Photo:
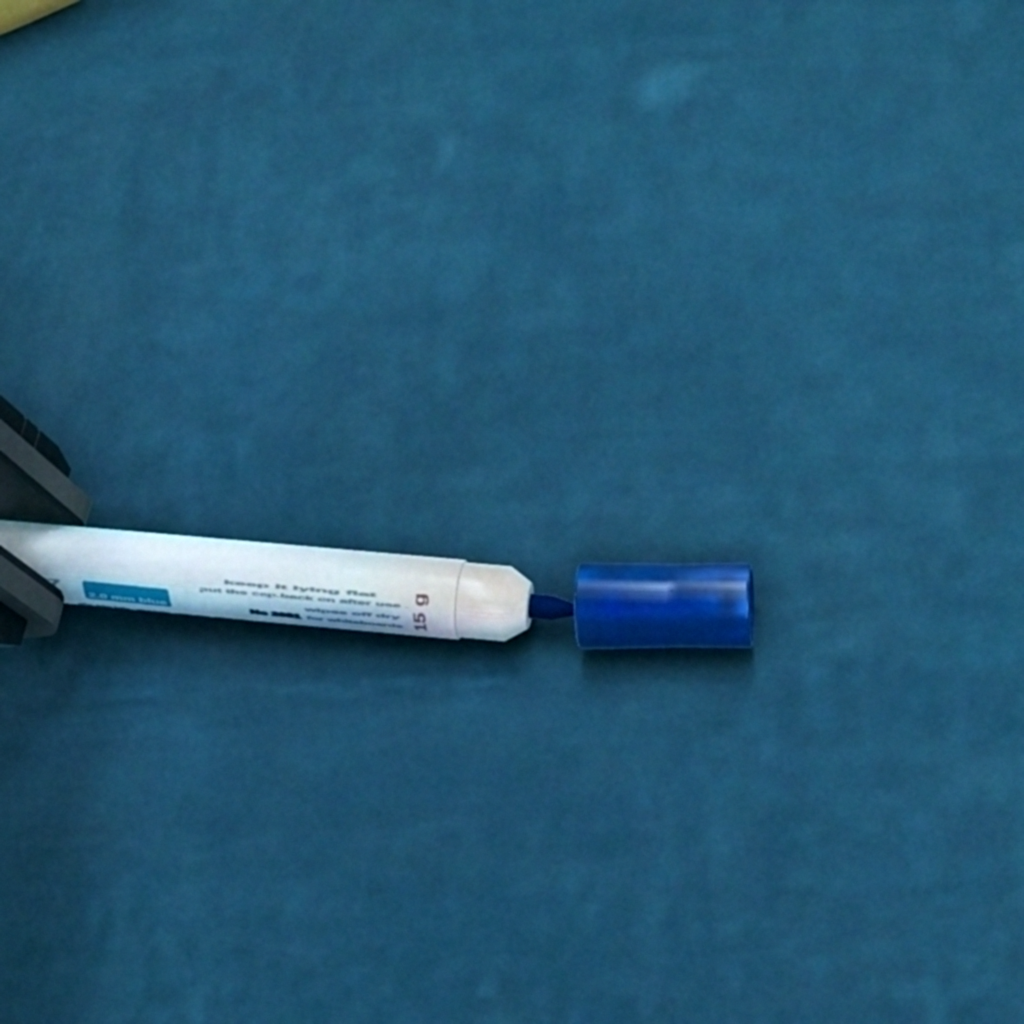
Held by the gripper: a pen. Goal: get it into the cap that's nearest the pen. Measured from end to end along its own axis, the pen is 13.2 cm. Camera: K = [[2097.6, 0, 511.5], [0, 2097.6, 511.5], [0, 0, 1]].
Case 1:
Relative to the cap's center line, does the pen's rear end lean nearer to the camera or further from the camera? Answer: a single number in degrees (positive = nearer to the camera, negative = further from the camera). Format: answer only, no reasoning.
+1
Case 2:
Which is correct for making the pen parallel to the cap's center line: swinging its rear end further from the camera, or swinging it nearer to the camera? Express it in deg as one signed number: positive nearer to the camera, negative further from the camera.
-1
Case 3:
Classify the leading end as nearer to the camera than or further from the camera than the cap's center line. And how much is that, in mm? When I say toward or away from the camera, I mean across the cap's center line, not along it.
0.3 mm nearer
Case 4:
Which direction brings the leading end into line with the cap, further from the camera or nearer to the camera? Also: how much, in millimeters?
0.3 mm further
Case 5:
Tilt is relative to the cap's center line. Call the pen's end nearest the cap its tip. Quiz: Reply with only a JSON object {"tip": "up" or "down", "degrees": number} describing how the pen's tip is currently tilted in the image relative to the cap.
{"tip": "down", "degrees": 5}
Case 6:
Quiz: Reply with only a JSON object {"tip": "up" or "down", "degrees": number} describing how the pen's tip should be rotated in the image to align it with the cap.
{"tip": "up", "degrees": 5}
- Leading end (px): x=575, y=609
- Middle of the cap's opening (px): x=580, y=605
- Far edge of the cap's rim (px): x=585, y=605
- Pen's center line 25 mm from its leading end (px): x=435, y=597
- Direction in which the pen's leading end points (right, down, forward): [0.98, 0.08, -0.15]
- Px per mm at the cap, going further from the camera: 0.8
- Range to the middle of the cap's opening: 36.8 cm
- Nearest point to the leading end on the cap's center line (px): x=575, y=605
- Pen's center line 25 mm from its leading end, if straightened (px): x=435, y=610
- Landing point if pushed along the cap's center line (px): x=580, y=609
